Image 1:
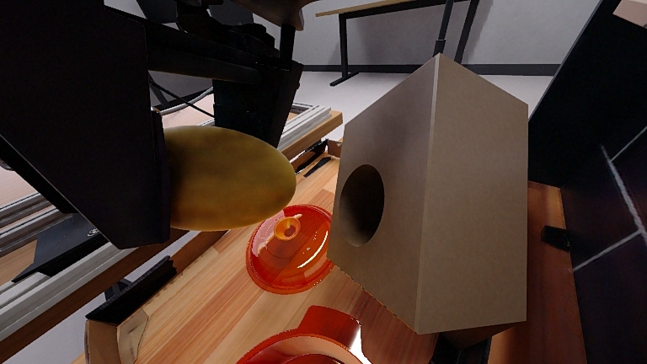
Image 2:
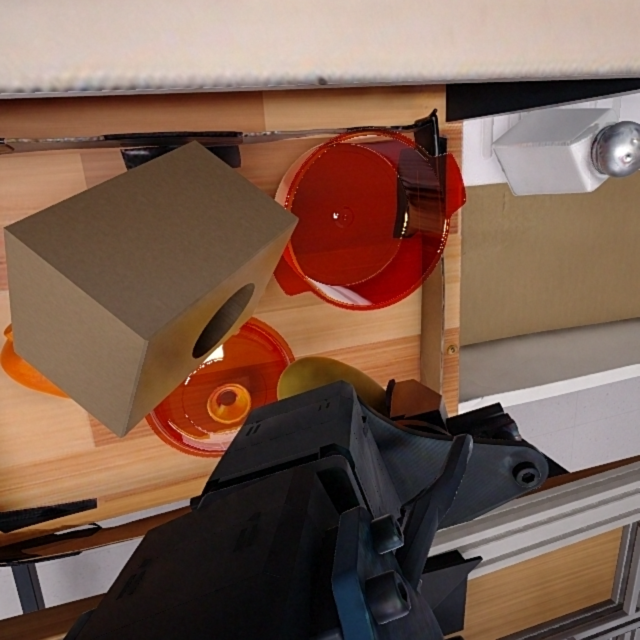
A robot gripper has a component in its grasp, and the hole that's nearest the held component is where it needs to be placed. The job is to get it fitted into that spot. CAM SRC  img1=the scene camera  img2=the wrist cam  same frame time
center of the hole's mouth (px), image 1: [357, 203]
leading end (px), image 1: [296, 184]
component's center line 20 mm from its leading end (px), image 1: [236, 180]
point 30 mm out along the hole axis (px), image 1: [288, 192]
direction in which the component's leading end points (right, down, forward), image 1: [0.97, 0.06, 0.23]
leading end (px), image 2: [284, 370]
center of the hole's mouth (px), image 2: [223, 321]
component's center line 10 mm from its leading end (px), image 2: [307, 387]
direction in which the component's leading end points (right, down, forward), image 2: [-0.78, -0.61, -0.10]
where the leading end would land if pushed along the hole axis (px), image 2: [221, 320]
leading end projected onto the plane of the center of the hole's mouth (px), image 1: [362, 196]

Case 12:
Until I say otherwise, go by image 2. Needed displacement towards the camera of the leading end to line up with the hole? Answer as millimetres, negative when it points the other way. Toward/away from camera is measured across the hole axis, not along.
-4.7

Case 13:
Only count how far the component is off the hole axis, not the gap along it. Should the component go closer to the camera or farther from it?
Farther

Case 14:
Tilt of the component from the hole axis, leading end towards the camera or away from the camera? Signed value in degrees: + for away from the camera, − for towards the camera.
-10
